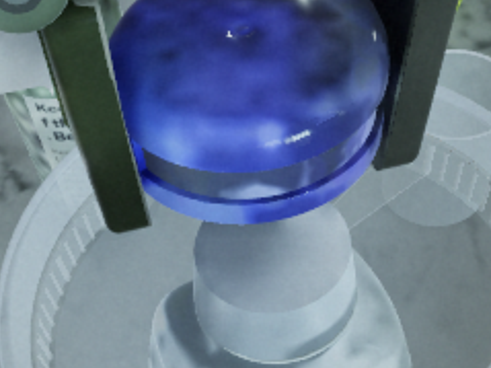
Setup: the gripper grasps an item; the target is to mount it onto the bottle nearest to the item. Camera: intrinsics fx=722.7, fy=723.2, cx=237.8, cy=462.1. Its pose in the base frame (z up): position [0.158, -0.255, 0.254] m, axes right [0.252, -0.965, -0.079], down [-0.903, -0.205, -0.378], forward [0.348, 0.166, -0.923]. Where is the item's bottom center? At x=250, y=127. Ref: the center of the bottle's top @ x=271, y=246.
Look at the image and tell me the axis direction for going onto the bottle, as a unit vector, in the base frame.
[0.00, 0.00, -1.00]
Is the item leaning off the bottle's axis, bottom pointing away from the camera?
No
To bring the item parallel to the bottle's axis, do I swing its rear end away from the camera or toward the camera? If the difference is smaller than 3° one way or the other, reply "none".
Toward
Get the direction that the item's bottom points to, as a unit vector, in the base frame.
[-0.07, -0.01, -1.00]
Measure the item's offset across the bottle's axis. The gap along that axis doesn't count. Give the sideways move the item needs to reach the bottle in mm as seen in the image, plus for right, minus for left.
+2.3 mm
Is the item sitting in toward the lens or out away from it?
in
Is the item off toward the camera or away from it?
toward
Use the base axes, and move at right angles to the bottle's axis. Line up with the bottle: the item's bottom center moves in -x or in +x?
+x
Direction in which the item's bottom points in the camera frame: [0.08, 0.44, 0.89]
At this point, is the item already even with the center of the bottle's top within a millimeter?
No
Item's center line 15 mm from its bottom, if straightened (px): x=243, y=38
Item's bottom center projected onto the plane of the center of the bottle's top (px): x=260, y=253
